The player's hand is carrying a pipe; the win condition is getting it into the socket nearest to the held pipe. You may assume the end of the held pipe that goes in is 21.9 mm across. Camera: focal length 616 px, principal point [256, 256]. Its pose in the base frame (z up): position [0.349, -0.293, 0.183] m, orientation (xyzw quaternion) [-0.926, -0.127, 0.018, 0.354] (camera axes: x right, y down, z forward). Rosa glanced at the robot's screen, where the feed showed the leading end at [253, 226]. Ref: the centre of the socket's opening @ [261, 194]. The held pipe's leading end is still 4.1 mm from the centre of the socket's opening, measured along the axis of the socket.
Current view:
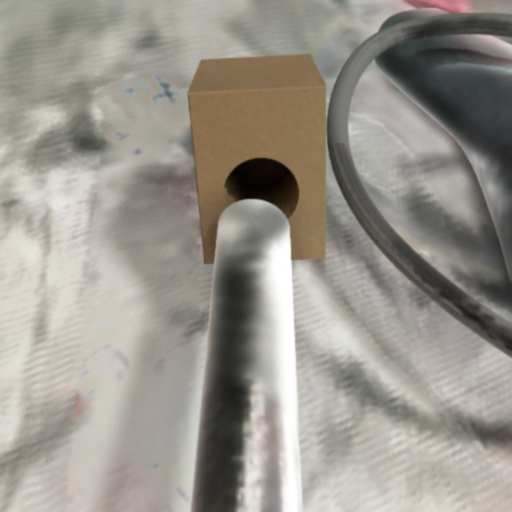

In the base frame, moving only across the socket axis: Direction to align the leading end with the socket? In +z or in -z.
+z
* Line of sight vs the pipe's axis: 38.2°

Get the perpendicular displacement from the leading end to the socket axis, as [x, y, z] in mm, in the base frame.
[0.9, 3.5, 8.2]

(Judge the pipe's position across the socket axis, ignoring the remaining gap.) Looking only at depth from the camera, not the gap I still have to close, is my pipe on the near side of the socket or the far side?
It's on the far side.
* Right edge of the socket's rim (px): [299, 193]

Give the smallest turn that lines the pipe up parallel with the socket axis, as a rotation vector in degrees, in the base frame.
[-13, -3, 0]
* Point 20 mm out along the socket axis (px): [262, 222]
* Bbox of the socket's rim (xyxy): [222, 157, 299, 230]
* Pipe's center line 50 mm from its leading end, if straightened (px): [254, 317]
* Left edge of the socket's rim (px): [222, 195]
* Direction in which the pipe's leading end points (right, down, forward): [0.01, -0.66, 0.76]

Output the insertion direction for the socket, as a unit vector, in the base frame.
[-0.22, 0.91, -0.36]

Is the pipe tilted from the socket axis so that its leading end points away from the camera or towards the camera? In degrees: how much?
Towards, 13.7°

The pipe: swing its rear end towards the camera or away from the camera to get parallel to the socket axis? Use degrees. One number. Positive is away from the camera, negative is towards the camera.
-13.7
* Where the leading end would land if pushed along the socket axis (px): [253, 221]

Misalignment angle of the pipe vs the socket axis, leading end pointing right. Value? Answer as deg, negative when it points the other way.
1.6

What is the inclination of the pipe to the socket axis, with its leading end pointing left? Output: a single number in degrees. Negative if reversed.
-1.6
